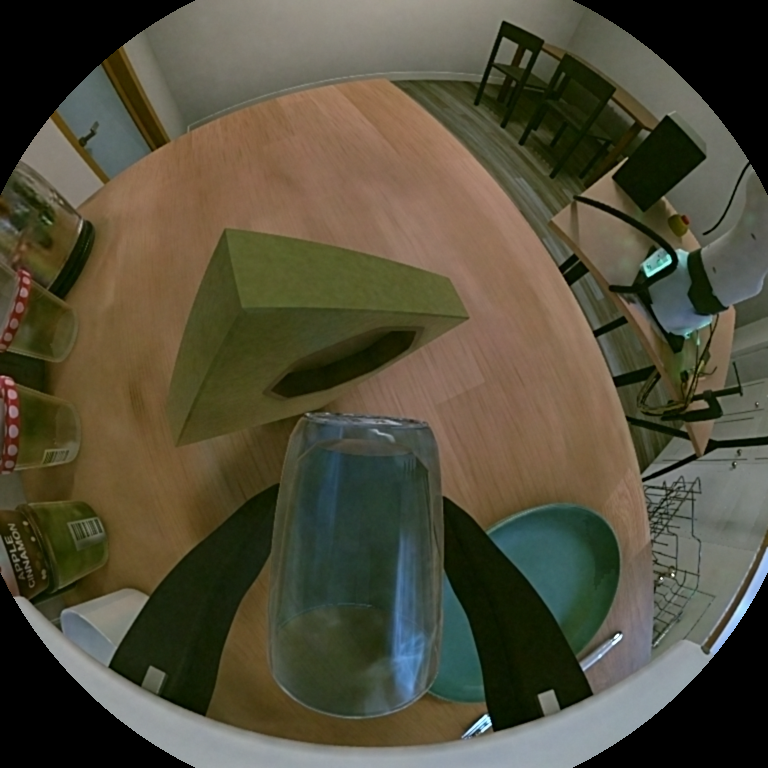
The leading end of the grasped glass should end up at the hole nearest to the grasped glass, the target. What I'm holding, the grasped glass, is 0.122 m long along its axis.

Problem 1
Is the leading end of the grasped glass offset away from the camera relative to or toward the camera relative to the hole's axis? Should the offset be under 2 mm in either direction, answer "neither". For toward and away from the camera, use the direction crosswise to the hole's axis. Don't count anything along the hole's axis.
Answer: neither
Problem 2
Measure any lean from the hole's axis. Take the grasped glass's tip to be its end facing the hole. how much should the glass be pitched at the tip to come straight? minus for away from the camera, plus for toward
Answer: -7°
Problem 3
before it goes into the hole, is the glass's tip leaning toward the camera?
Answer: yes
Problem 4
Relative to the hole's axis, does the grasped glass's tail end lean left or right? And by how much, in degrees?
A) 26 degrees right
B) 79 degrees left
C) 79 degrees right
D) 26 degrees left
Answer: D
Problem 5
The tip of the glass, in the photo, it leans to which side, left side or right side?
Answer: right
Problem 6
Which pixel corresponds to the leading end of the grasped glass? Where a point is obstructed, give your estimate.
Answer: [365, 417]
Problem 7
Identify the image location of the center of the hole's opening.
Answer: [346, 367]
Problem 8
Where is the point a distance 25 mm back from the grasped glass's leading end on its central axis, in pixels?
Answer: [361, 481]
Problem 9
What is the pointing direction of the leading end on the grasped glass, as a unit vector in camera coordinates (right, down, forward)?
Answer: [0.07, -1.00, 0.05]
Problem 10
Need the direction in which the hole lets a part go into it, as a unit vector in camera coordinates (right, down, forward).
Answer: [-0.39, -0.91, 0.13]
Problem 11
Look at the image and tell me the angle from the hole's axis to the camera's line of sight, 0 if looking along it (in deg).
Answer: 77
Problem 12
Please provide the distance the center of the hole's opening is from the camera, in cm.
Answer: 11.3 cm
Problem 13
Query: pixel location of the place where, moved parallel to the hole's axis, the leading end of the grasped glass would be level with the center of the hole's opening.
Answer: [345, 367]
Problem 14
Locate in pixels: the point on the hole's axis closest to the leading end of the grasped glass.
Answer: [366, 417]
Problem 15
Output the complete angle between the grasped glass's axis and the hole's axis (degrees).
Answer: 27
